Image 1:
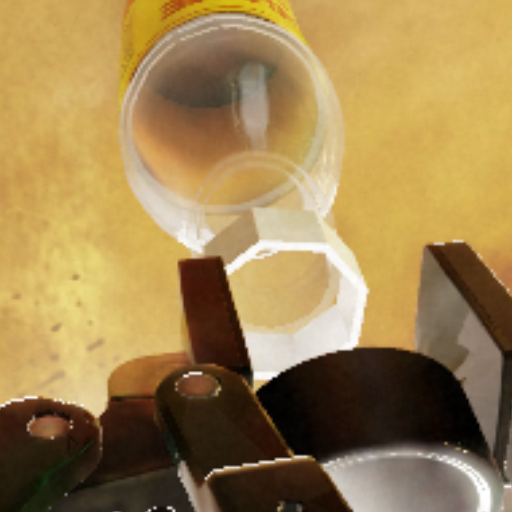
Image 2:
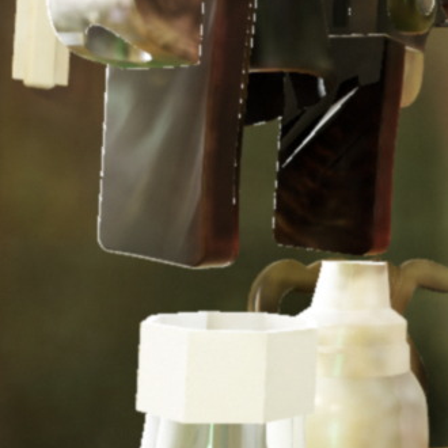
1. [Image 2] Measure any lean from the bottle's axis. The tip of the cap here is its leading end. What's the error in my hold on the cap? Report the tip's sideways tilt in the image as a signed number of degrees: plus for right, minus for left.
13°
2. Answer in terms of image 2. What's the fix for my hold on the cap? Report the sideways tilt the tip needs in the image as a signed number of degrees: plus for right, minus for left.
-13°
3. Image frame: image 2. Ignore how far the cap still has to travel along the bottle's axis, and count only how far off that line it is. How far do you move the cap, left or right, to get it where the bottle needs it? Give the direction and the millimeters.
1.7 mm right
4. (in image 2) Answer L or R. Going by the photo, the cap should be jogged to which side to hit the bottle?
R
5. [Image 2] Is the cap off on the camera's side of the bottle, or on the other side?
the camera's side
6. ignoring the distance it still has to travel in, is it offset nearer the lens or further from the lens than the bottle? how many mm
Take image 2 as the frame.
nearer the lens, 4.3 mm
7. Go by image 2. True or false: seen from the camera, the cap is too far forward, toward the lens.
True
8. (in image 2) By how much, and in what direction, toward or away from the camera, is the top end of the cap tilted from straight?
7° away from the camera
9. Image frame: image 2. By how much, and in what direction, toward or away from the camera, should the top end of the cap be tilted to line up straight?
7° toward the camera
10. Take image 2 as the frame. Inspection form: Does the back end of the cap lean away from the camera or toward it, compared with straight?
The back end leans 7° away from the camera.
